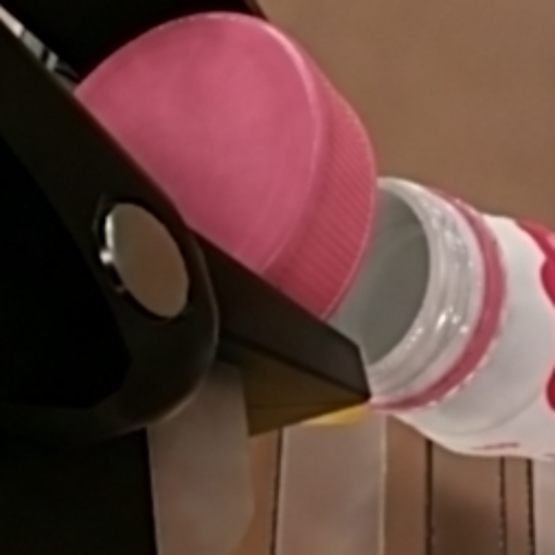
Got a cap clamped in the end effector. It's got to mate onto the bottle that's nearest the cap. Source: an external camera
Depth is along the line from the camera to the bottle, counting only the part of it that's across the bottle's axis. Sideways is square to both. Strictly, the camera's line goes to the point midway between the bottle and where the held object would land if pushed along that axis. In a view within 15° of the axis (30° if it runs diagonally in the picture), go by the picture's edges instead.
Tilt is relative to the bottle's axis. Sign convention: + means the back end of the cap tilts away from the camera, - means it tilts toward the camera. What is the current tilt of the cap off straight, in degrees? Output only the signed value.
-13

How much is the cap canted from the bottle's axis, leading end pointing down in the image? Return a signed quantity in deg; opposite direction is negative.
9
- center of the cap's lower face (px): (216, 221)
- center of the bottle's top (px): (344, 278)
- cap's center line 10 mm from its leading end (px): (160, 180)
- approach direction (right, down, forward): [0.62, 0.18, 0.77]
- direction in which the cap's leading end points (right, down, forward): [0.38, 0.25, 0.89]
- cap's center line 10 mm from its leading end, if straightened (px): (142, 189)
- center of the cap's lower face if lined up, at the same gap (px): (214, 225)
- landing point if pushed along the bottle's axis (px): (346, 275)
